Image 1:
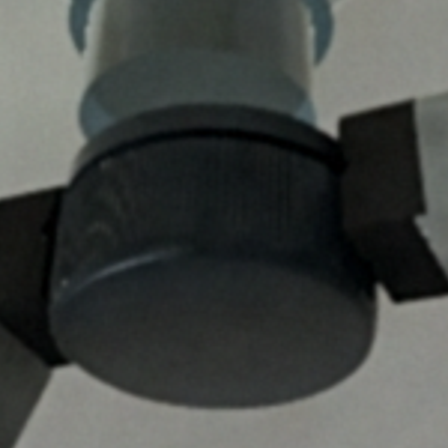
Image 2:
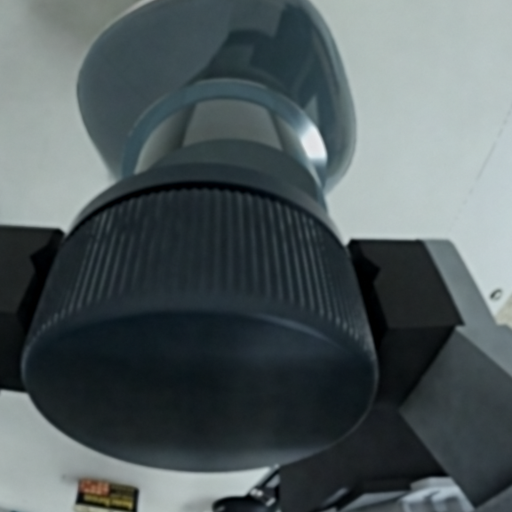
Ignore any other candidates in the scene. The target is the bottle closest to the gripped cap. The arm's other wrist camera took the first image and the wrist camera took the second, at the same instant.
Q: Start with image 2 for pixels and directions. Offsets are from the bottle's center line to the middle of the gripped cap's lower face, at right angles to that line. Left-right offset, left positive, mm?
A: 3 mm
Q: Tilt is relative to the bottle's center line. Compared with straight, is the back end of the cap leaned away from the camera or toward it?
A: Away from the camera
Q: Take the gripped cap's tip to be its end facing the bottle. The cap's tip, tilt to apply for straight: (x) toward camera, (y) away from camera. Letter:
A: y
